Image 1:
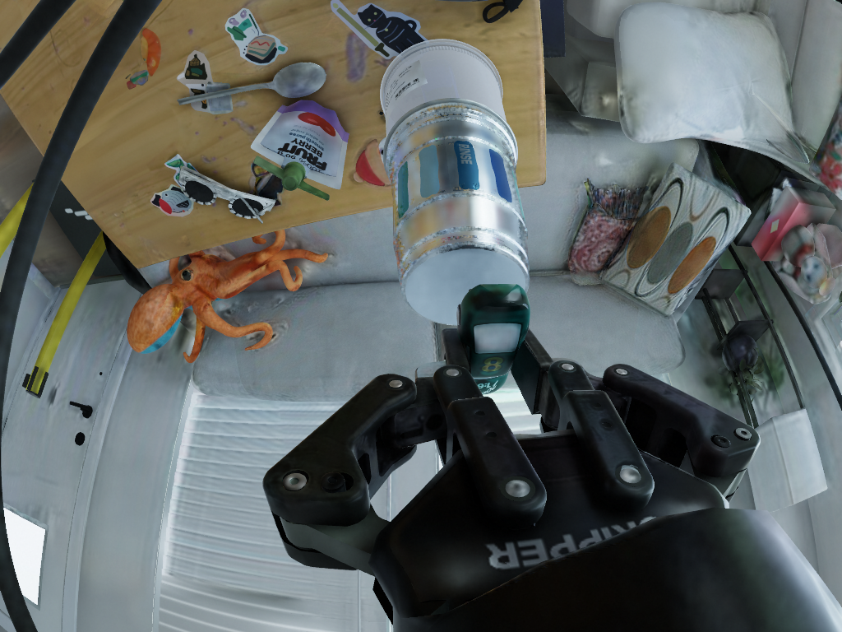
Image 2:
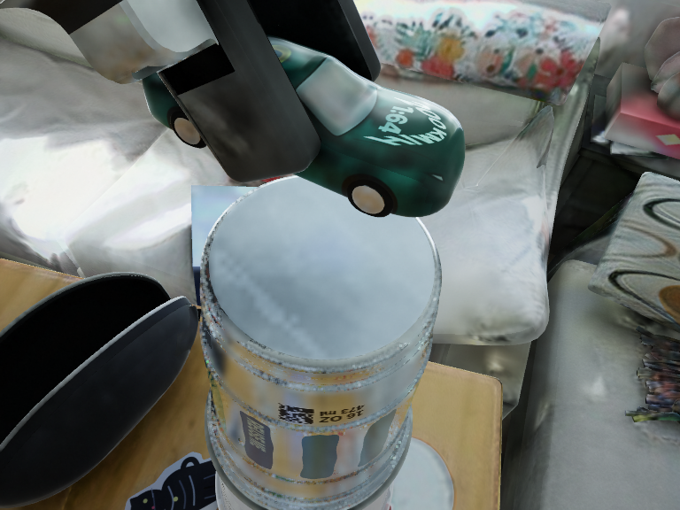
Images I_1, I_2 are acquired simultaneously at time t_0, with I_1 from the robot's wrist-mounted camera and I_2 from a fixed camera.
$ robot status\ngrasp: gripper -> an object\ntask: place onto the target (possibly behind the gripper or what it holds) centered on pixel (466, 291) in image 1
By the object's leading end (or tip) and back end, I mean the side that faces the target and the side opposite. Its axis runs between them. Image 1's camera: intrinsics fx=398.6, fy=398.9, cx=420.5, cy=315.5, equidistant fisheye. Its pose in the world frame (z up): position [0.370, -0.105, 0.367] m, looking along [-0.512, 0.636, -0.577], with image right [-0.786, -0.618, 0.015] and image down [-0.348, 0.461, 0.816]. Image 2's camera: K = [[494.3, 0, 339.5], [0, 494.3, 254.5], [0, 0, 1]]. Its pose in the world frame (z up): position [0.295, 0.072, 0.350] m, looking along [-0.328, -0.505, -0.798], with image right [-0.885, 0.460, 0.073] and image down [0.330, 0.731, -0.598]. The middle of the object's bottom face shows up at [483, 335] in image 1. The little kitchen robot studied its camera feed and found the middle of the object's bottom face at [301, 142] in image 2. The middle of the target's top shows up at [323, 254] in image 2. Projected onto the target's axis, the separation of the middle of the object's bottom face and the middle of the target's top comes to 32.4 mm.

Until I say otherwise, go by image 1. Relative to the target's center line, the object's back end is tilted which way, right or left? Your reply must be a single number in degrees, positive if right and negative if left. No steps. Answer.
2
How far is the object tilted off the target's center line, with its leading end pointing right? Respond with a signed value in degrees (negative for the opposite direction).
-2
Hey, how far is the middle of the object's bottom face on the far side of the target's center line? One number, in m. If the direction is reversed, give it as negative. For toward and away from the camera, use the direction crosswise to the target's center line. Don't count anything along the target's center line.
-0.0083
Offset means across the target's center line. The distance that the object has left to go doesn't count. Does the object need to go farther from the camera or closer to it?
Farther from the camera, by 8.3 mm.
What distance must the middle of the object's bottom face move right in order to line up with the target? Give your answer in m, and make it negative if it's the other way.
-0.0056
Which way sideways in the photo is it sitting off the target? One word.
right
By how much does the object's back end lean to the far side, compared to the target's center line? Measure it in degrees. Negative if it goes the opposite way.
-1
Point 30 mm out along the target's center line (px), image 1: [471, 342]
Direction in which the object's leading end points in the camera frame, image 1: [-0.04, -0.80, 0.59]
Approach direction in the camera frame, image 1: [-0.01, -0.82, 0.58]
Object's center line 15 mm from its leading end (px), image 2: [301, 83]
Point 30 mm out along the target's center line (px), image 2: [329, 174]
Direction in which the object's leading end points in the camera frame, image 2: [-0.06, 0.62, 0.78]
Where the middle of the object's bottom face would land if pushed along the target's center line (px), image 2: [299, 232]
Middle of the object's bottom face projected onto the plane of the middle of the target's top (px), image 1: [476, 279]
